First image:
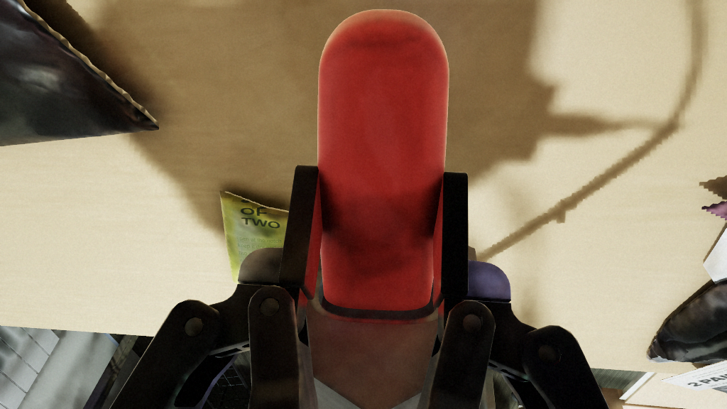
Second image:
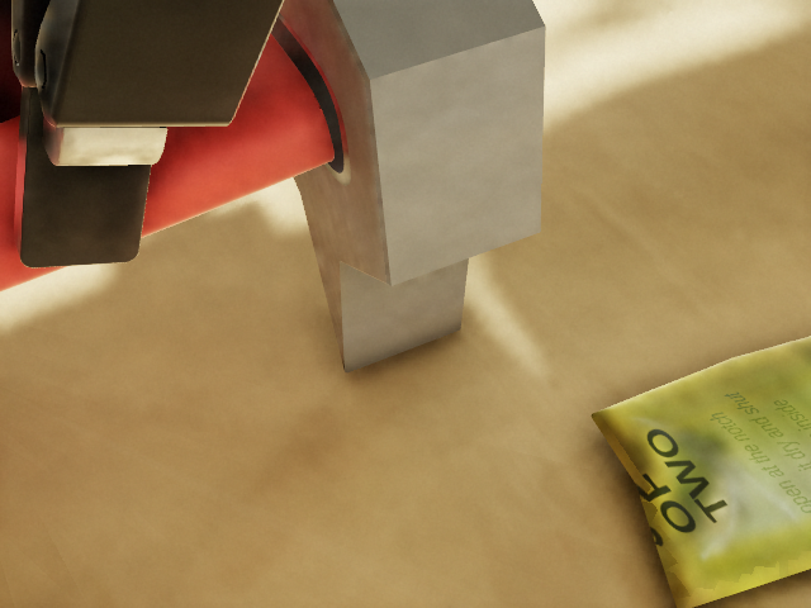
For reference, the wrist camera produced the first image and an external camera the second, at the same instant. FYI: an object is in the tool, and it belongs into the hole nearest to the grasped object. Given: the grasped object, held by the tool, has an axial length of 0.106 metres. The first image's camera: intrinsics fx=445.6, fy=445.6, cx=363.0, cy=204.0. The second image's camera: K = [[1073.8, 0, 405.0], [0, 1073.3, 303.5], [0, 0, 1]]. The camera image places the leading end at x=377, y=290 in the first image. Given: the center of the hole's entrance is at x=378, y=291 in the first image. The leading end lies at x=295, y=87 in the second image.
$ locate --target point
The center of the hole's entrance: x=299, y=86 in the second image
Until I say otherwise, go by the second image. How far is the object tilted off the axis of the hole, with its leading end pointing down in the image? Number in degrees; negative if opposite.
-5

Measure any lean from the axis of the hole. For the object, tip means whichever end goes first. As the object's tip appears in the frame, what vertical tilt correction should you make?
Tip tilted down

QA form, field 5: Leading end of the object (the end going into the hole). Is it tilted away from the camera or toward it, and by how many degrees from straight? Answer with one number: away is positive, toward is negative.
-2°

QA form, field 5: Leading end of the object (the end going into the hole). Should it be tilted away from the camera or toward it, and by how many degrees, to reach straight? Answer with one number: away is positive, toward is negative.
2°

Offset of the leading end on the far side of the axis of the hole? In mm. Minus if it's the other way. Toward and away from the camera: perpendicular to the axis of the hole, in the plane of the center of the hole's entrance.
-0.6
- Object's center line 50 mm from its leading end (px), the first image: x=379, y=192
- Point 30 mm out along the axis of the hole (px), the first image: x=380, y=244
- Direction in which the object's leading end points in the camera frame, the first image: [0.00, 0.76, 0.65]
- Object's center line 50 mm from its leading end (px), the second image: x=68, y=179
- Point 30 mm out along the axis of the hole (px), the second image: x=162, y=127
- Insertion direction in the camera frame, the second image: [0.91, -0.33, 0.26]
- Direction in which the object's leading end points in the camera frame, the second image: [0.89, -0.41, 0.20]
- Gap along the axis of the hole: 1.1 mm
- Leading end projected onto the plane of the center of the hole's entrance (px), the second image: x=300, y=86
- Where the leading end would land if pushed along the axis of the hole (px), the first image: x=376, y=291

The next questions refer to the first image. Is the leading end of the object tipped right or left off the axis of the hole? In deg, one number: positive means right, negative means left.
+1
